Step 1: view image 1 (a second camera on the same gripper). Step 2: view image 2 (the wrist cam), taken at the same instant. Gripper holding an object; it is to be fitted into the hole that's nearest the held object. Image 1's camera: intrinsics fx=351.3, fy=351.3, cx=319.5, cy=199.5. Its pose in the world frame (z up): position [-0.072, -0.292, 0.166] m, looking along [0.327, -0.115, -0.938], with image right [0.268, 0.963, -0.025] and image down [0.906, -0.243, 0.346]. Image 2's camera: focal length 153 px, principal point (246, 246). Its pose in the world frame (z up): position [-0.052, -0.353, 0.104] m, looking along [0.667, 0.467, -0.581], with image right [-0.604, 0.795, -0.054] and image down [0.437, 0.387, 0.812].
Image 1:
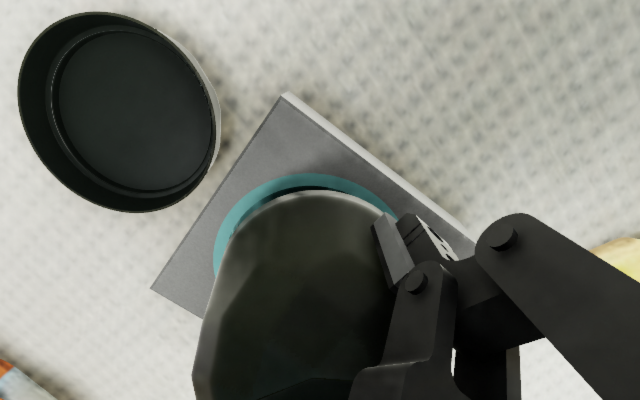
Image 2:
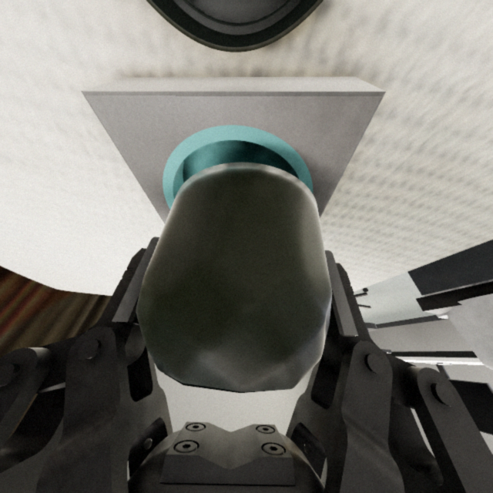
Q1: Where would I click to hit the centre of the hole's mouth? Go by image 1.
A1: (312, 269)
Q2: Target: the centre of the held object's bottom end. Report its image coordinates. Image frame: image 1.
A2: (317, 277)
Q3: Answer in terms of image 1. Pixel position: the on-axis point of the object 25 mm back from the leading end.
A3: (319, 322)
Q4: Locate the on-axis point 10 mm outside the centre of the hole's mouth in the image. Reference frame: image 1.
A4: (310, 281)
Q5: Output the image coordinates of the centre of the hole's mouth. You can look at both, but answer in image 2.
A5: (238, 210)
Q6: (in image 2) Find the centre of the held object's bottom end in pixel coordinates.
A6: (245, 226)
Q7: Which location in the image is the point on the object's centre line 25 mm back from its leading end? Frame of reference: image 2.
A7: (241, 266)
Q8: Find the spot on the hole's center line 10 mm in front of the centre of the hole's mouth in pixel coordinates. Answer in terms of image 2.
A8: (236, 221)
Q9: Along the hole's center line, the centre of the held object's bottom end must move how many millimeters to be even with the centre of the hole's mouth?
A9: 13.9 mm
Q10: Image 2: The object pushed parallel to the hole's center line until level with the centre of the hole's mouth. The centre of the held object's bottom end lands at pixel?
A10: (246, 210)
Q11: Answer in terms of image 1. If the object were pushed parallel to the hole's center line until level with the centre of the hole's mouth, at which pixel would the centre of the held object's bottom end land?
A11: (318, 260)
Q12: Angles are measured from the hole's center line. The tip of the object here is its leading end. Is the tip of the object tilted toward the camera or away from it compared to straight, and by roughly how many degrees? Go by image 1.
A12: Toward the camera, 4°
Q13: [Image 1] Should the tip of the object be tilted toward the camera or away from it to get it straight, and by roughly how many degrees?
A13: Away from the camera, 4°
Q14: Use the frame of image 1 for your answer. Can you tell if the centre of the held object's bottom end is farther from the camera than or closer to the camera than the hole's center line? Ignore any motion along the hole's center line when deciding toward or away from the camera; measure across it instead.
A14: closer
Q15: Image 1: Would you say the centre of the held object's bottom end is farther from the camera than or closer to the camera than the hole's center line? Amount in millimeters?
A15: 4.9 mm closer
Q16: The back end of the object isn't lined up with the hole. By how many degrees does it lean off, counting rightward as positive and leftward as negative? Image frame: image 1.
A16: +4°
